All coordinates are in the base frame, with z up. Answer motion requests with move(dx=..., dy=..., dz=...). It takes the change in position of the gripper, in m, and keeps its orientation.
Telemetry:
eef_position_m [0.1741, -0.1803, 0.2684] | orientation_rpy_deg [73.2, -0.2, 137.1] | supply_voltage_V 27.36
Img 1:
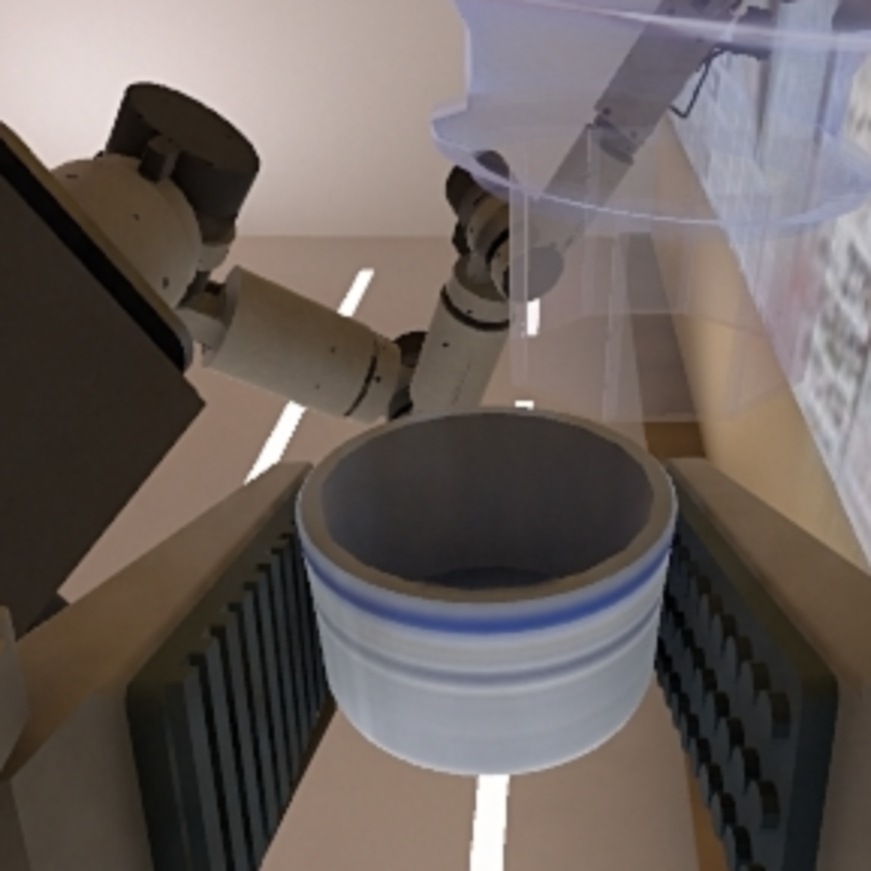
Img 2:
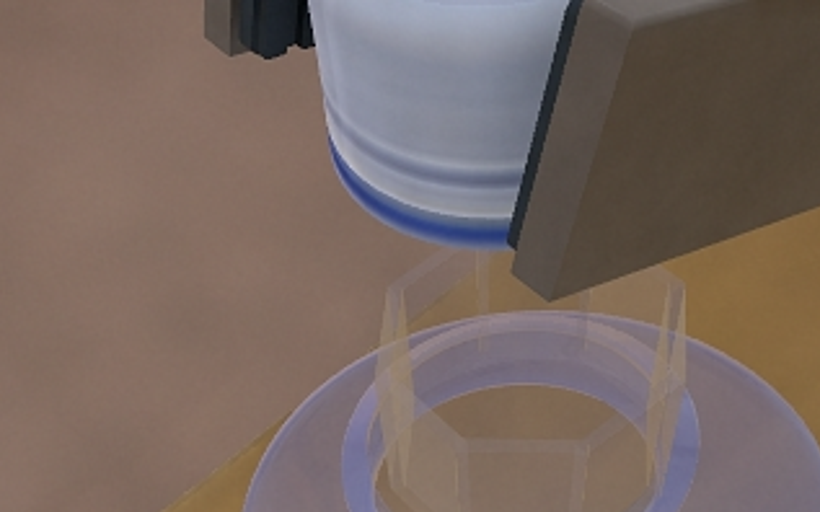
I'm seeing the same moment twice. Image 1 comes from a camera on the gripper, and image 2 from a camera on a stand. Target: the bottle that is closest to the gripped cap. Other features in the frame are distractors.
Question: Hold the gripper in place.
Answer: move(dx=0.0000, dy=0.0000, dz=0.0000)

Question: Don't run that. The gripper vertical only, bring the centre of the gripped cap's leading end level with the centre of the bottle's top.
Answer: move(dx=0.0000, dy=0.0000, dz=-0.0069)
